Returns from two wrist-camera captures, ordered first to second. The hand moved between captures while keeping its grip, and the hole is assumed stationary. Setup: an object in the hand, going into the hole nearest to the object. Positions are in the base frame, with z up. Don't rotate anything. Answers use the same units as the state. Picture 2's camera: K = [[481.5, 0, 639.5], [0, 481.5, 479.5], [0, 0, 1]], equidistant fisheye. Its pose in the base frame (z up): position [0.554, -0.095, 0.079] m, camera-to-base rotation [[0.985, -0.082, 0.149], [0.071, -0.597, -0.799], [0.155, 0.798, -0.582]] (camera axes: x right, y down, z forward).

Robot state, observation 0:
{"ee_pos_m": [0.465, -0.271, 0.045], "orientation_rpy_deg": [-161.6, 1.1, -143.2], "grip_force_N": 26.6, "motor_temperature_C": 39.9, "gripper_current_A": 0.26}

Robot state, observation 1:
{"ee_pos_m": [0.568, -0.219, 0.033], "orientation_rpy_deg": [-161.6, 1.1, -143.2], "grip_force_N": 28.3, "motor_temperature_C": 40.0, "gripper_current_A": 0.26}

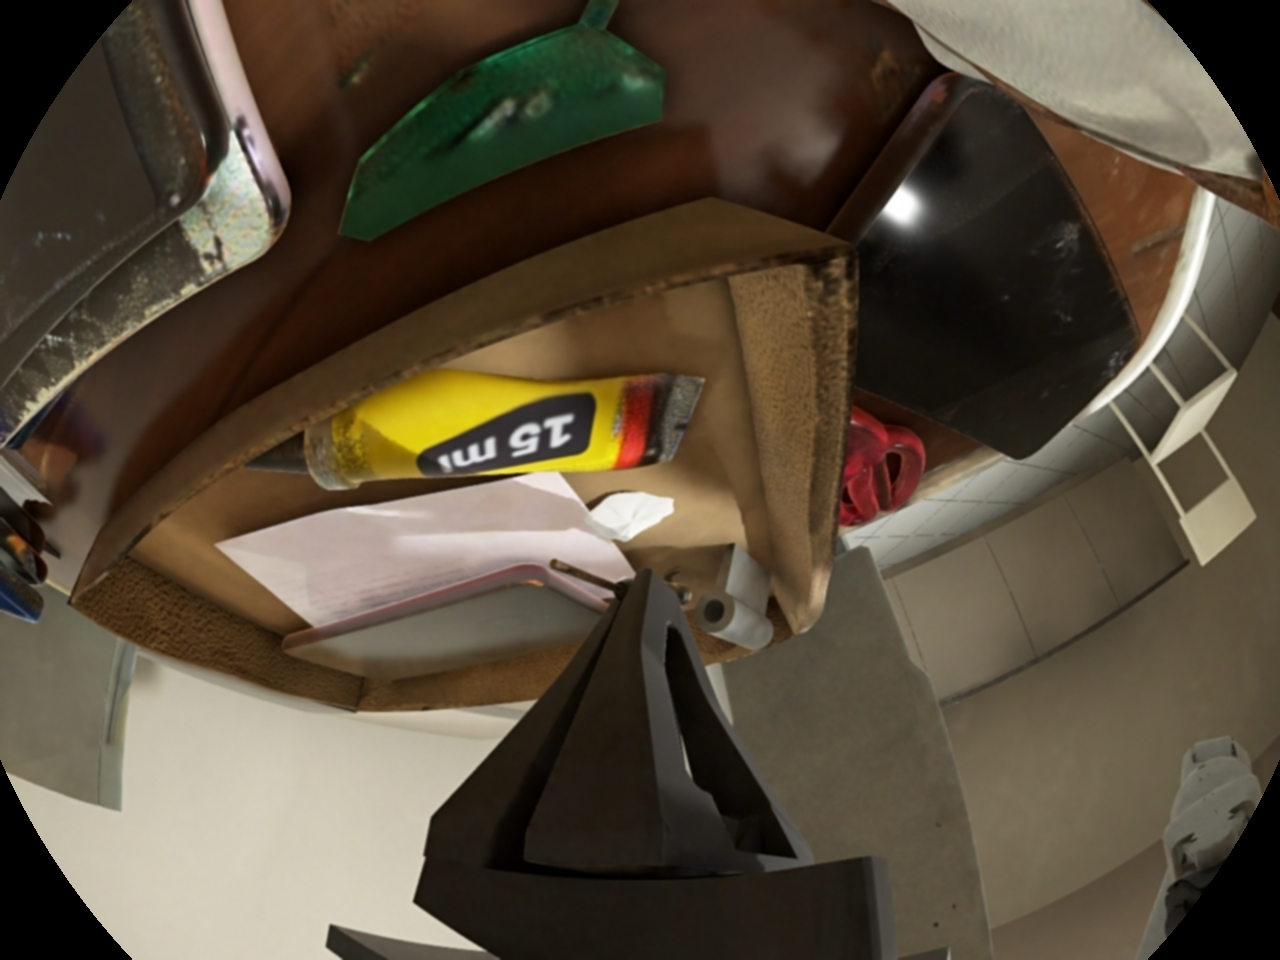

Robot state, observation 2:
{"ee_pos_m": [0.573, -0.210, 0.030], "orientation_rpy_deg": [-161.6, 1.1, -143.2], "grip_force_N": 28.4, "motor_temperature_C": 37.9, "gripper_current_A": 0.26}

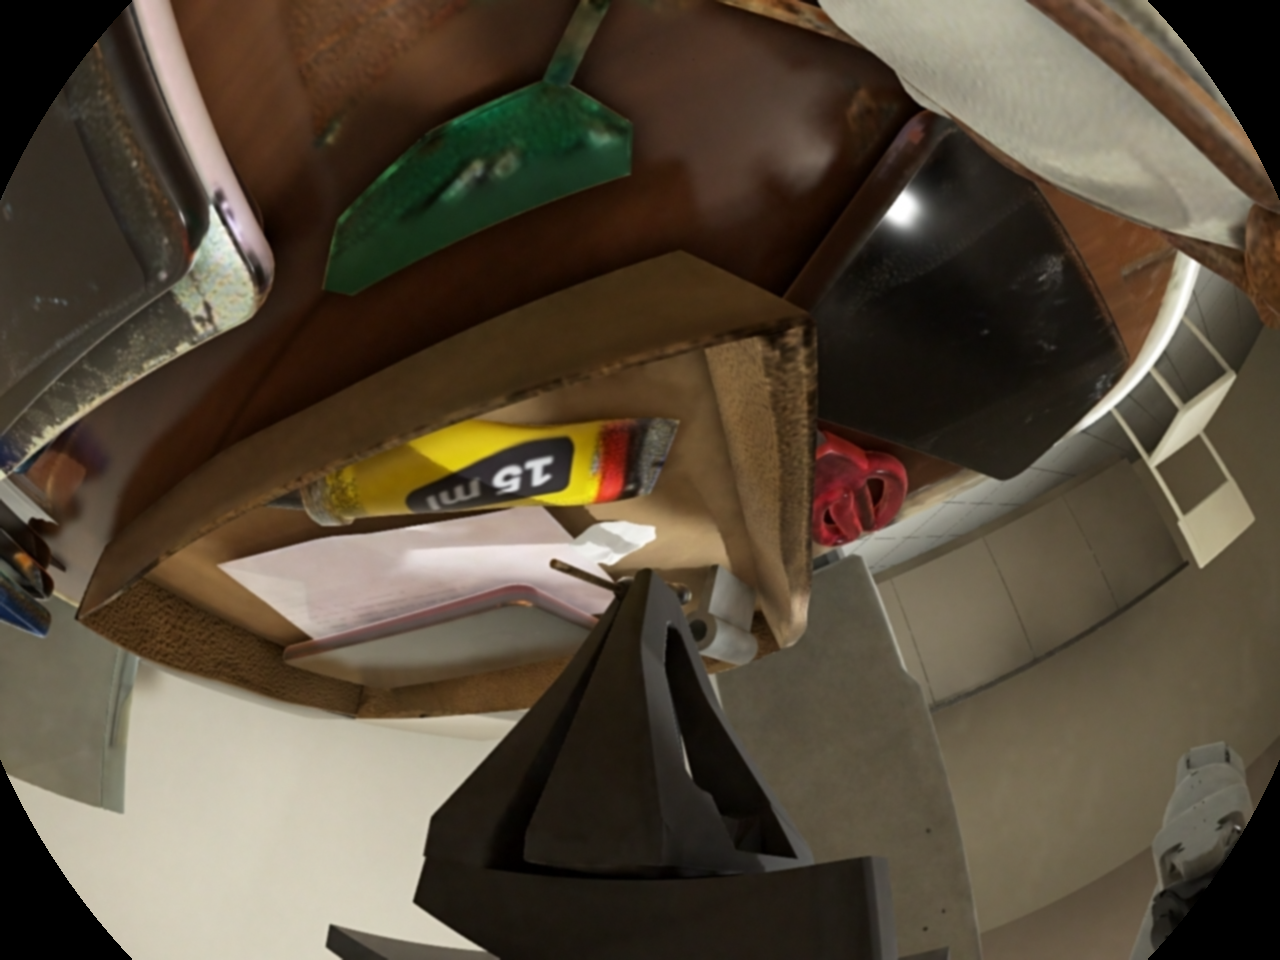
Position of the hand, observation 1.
[0.568, -0.219, 0.033]
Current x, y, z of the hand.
[0.573, -0.210, 0.030]
